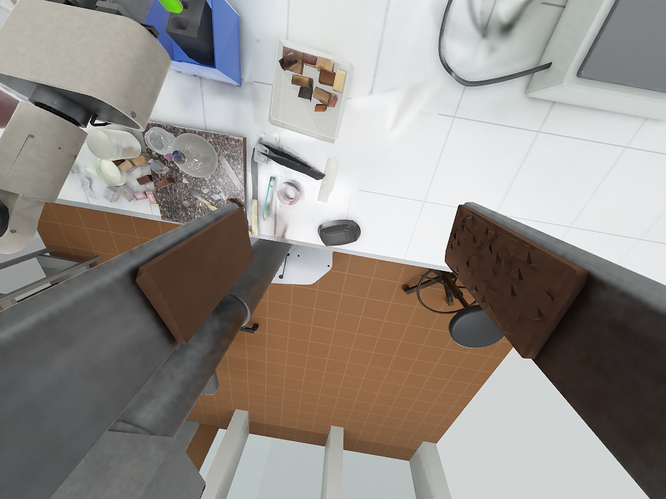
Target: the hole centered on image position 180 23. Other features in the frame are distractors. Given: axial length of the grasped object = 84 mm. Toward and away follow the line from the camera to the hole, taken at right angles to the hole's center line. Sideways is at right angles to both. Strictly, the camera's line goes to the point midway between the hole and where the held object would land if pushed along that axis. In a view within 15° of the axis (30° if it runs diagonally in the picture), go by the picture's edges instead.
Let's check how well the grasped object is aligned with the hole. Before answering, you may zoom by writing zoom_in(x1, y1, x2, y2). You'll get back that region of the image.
zoom_in(140, 0, 240, 100)
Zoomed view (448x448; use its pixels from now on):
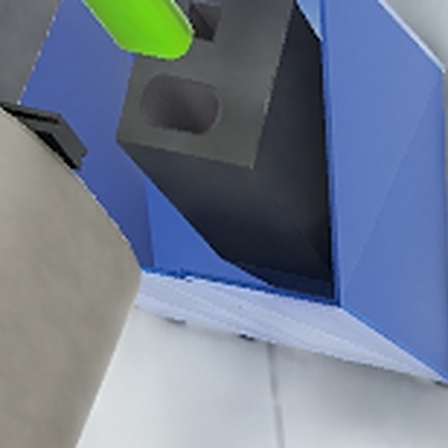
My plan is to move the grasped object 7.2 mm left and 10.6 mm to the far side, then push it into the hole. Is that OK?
Yes. It's already straight, so go ahead.
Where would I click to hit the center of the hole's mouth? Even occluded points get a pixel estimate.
[181, 105]
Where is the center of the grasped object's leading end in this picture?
[158, 37]
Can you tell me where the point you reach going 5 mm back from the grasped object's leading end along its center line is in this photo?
[143, 18]
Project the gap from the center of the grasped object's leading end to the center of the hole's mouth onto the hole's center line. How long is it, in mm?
21.5 mm
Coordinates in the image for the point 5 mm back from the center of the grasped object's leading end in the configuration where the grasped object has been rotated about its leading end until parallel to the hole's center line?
[143, 18]
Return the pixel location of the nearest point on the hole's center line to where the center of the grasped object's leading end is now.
[120, 29]
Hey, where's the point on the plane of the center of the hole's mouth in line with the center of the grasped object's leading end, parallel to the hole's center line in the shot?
[216, 113]
